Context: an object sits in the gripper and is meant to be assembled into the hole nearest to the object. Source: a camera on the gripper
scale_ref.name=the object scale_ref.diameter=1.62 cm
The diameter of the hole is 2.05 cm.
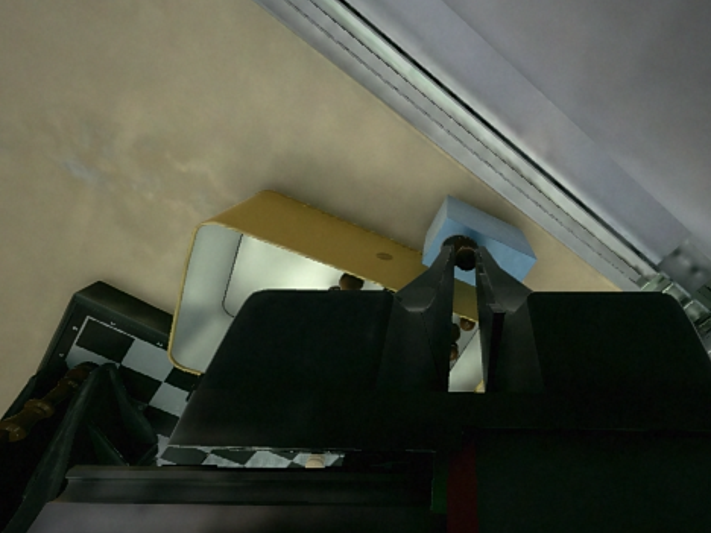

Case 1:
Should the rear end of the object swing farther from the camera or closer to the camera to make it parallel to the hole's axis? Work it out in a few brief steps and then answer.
If it were straight, the object would be seen about 29° from end-on
It's seen about 11° from end-on
Its rear end leans 29 - 11 = 18° closer to the camera, so its leading end points farther from the camera
So: Farther
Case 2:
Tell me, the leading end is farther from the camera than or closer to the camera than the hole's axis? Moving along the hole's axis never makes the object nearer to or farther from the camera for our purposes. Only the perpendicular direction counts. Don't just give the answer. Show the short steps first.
Leading end at x=464, y=250, hole at x=457, y=250
Gap along the axis ≈ 3.4 mm
Pushed straight in, it lands at x=464, y=247
Its miss has a component of 3.1 px closer to the camera
Scale that way ≈ 1.49 px/mm
Offset = 3.1 / 1.49 = 2.1 mm
So: Closer
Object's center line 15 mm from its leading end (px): x=465, y=255
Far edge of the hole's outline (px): x=458, y=265
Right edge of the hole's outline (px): x=475, y=249
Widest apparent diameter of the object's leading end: 27 px
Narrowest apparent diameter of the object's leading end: 27 px
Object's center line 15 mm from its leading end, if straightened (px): x=466, y=264
